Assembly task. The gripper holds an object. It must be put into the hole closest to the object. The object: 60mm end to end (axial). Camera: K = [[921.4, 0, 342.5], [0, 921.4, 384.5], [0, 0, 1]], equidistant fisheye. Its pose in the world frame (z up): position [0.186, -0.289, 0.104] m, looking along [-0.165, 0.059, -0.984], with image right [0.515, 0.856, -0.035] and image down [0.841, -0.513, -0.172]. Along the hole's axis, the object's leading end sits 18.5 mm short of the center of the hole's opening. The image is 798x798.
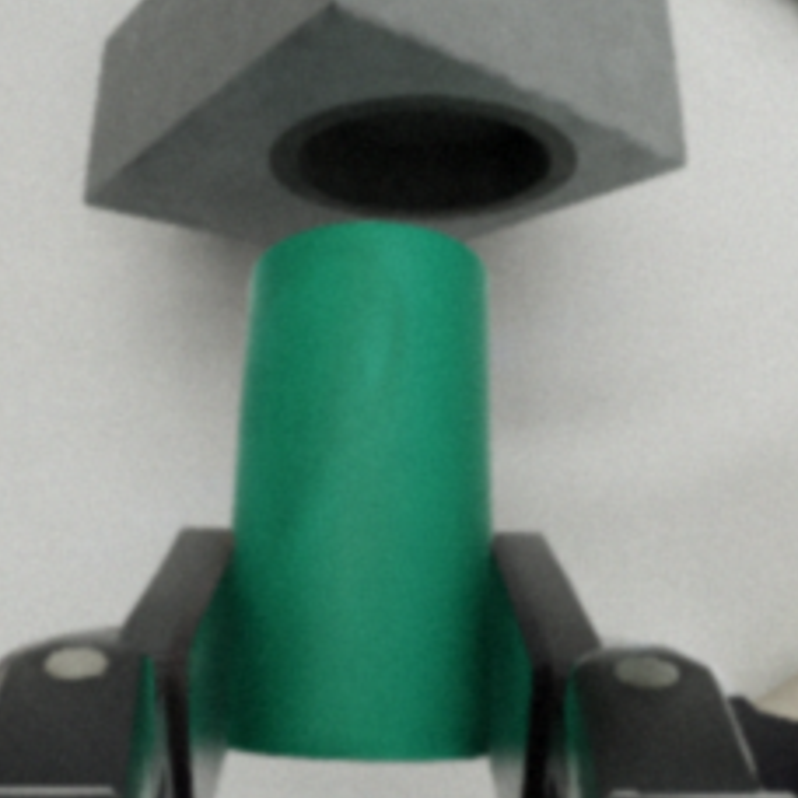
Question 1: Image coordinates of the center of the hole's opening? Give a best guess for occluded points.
(422, 167)

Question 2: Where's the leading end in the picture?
(370, 277)

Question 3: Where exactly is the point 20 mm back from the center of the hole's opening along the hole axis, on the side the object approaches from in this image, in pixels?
(421, 301)

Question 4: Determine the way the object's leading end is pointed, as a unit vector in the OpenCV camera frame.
[0.03, -0.94, 0.35]

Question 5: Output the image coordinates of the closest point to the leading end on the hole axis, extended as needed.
(421, 290)

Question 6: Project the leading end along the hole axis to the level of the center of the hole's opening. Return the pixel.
(373, 149)

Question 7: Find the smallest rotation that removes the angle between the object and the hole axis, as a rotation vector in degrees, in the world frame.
[6, 9, 0]

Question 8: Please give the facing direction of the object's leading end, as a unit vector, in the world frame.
[-0.83, 0.53, -0.18]

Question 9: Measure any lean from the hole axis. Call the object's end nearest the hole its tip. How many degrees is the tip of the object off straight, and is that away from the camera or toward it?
10°, away from the camera

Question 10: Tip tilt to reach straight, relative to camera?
10° toward the camera.

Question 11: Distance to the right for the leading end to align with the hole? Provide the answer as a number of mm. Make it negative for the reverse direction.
+7

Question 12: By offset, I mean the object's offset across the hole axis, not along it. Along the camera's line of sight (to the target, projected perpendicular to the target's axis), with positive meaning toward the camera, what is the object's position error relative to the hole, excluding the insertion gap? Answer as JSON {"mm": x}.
{"mm": 6}

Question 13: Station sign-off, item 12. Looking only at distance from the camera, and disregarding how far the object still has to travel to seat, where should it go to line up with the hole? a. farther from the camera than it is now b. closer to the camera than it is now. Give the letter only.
a

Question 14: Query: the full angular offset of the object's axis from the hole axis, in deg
10 degrees
